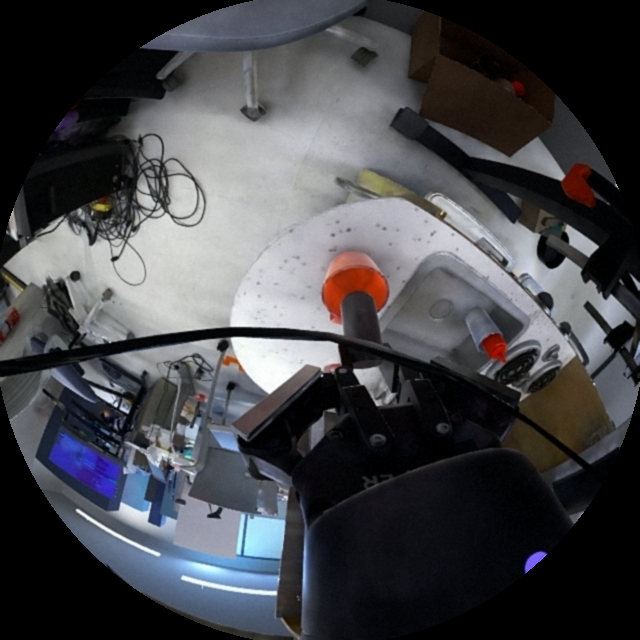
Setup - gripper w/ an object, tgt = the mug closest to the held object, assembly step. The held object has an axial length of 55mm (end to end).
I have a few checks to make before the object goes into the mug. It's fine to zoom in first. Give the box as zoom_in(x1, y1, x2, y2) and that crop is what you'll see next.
zoom_in(260, 220, 420, 380)
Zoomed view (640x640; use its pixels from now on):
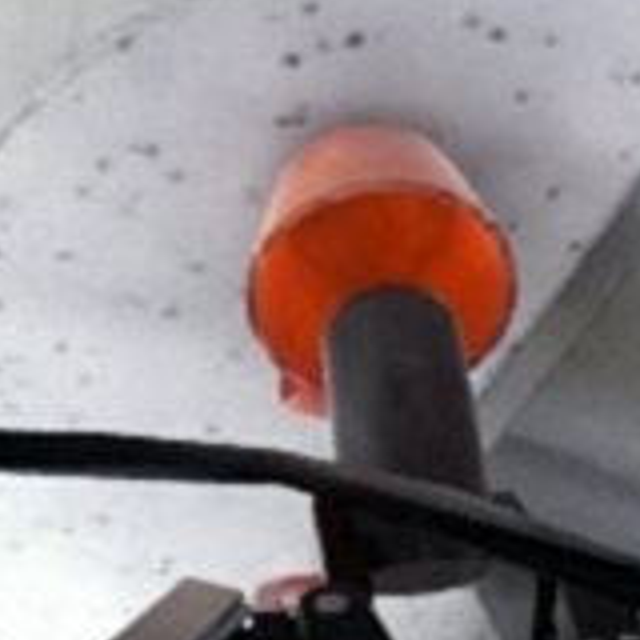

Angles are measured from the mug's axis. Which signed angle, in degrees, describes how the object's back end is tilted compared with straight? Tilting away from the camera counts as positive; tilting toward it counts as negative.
+21°

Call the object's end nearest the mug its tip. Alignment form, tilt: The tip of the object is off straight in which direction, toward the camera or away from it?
The tip is off straight by 21° toward the camera.
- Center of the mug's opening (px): (383,302)
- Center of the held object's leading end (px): (388,316)
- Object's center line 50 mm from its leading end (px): (420,553)
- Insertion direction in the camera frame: [0.04, -0.68, 0.74]
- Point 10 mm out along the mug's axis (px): (387,332)
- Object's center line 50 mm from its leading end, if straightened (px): (412,504)
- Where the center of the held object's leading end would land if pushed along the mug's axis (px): (386,303)
